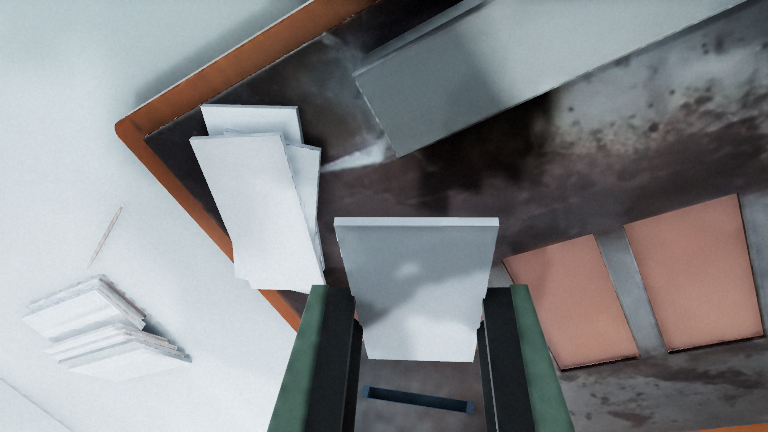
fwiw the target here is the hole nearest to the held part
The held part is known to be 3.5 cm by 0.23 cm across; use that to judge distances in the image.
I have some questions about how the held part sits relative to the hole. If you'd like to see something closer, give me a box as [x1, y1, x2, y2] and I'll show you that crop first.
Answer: [270, 42, 660, 432]
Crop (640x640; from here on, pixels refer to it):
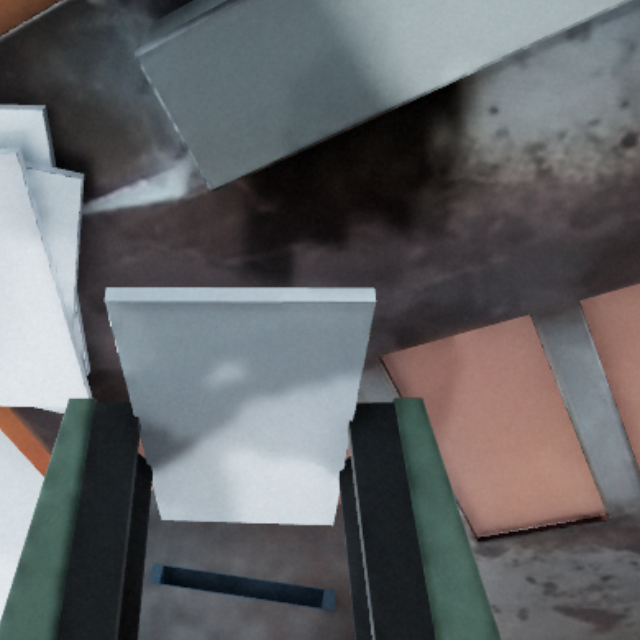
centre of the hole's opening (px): [241, 586]
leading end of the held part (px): [246, 517]
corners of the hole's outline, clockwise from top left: [163, 565], [324, 589], [323, 608], [159, 583]
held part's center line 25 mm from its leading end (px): [244, 463]
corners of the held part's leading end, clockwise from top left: [163, 509], [332, 514], [332, 525], [162, 520]
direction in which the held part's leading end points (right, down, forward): [0.07, 0.62, 0.78]
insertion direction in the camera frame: [0.00, 0.80, 0.61]
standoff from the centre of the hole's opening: 28.1 mm
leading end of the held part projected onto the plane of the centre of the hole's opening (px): [241, 593]
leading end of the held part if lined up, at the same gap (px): [247, 510]
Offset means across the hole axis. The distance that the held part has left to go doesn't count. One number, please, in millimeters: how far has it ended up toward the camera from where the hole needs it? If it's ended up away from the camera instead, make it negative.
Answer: +1.7 mm
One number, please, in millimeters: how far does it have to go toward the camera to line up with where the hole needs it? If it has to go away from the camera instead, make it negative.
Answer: -1.7 mm
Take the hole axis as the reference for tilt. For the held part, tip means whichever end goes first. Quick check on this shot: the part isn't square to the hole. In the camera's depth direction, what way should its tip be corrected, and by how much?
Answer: Toward the camera, 15°
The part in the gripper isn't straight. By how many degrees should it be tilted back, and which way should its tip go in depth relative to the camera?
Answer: 15°, tip toward the camera
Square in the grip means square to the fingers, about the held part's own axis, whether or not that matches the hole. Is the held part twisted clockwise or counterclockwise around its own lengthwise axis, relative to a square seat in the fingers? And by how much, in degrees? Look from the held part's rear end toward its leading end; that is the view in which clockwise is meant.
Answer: clockwise, 1°
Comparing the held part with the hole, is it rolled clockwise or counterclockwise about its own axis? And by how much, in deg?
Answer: counterclockwise, 6°
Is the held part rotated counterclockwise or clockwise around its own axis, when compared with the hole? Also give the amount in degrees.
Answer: counterclockwise, 6°
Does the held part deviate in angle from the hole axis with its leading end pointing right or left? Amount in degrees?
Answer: right, 2°
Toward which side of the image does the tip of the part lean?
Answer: Right
